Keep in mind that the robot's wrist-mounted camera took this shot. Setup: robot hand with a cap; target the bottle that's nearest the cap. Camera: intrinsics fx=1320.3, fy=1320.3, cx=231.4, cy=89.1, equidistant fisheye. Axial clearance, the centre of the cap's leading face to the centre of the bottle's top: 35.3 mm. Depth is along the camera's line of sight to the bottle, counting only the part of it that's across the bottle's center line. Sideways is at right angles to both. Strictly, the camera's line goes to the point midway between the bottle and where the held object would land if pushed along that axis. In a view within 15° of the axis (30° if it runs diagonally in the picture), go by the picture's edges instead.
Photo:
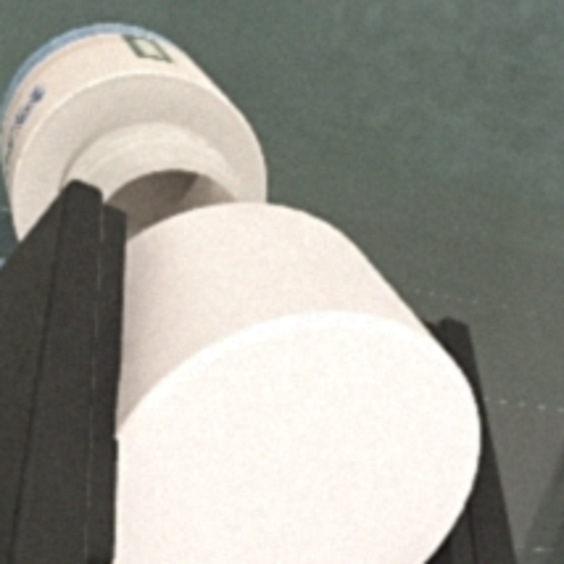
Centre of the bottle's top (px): [169, 249]
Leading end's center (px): [223, 362]
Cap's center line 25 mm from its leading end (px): [292, 486]
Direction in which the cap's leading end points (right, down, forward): [-0.28, -0.32, 0.90]
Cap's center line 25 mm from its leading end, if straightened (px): [279, 468]
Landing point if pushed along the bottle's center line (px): [166, 254]
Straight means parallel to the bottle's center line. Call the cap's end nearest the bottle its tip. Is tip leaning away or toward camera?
toward
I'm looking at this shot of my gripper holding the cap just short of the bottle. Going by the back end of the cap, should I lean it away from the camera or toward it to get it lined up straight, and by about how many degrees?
Toward the camera, 6°
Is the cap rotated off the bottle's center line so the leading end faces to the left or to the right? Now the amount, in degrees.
Left, 1°
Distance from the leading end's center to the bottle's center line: 0.9 mm
